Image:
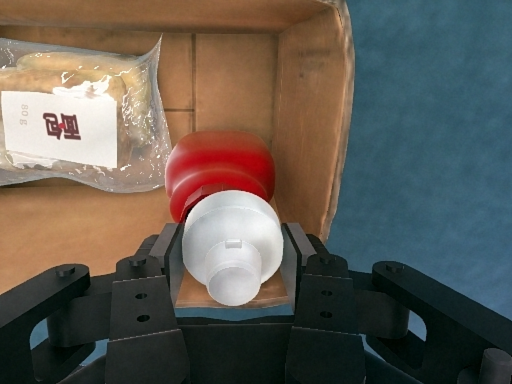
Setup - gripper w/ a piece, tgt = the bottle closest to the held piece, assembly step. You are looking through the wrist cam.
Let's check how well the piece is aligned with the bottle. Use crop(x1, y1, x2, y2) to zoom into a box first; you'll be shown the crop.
crop(150, 130, 340, 320)
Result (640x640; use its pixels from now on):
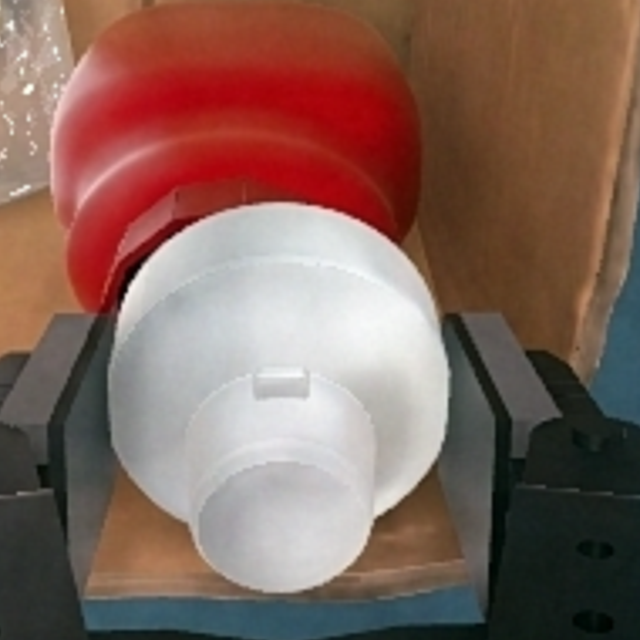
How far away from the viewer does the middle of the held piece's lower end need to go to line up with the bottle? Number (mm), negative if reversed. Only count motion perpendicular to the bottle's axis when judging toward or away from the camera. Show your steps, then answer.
Leading end at (279, 344), bottle at (231, 335)
Gap along the axis ≈ 4.1 mm
Pushed straight on, it lands at (278, 330)
Its miss has a component of 4.2 px toward the viewer
Scale that way ≈ 6.87 px/mm
Offset = 4.2 / 6.87 = 0.6 mm
=> 0.6
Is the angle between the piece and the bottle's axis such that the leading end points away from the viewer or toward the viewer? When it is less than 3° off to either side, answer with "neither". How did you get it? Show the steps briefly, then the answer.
Leading end at (279, 344)
30 mm back along its center line: (281, 494)
If it were straight, that would be at (283, 466)
The difference has a component of 29.1 px away from the viewer
At about 8.08 px/mm, that's 29.1 / 8.08 = 3.6 mm
Its rear end leans asin(3.6 / 30) = 7° that way, so its leading end points toward the viewer
=> toward
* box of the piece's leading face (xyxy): [117, 200, 437, 473]
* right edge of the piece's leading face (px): (438, 344)
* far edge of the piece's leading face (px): (277, 473)
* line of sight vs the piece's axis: 33°
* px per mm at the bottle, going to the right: 7.6
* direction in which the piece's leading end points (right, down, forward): [-0.06, -0.45, 0.89]
